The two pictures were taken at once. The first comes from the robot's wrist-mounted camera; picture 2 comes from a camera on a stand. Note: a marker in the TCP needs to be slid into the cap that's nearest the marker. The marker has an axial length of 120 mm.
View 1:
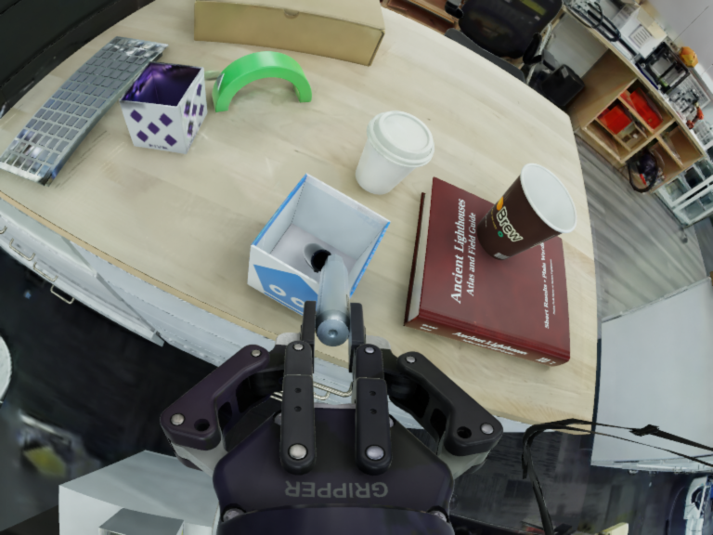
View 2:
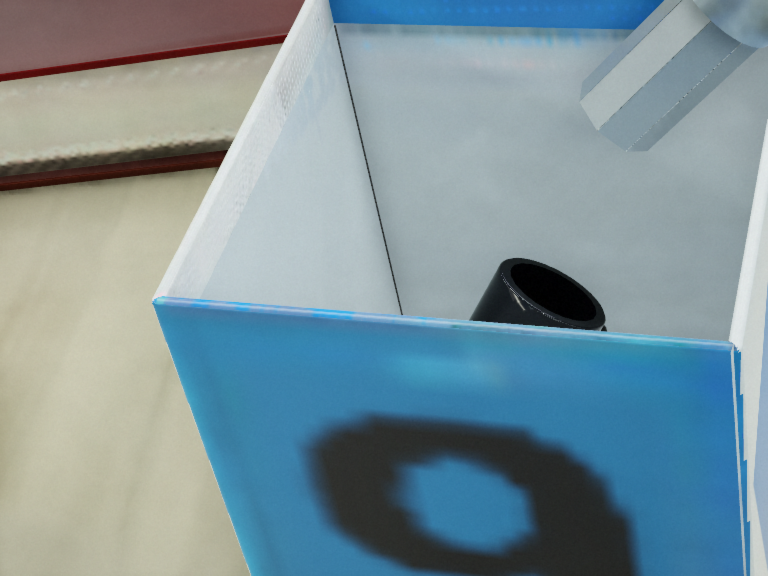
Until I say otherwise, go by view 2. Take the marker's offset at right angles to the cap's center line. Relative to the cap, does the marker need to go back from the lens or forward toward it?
Back from the lens, 4 mm.
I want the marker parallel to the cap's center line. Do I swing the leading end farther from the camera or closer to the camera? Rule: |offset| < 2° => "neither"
closer
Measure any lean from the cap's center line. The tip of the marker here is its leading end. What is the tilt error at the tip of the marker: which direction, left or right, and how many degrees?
Left, 15°
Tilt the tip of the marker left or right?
Right
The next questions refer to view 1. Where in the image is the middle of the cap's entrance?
[322, 260]
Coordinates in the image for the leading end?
[334, 263]
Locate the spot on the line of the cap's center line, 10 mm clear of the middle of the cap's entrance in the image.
[325, 263]
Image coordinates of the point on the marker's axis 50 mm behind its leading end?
[333, 285]
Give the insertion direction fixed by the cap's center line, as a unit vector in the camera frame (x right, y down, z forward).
[-0.36, -0.27, 0.89]
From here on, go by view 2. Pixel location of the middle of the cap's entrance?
[553, 291]
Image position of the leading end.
[614, 116]
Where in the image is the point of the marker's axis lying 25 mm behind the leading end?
[713, 21]
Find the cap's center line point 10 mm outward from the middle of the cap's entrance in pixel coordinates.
[579, 247]
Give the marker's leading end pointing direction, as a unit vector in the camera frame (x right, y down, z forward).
[-0.57, 0.56, 0.60]
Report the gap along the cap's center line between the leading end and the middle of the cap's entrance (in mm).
36 mm
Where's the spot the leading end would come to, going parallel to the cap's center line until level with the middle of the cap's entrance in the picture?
[519, 283]
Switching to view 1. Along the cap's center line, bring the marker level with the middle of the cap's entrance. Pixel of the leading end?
[322, 253]
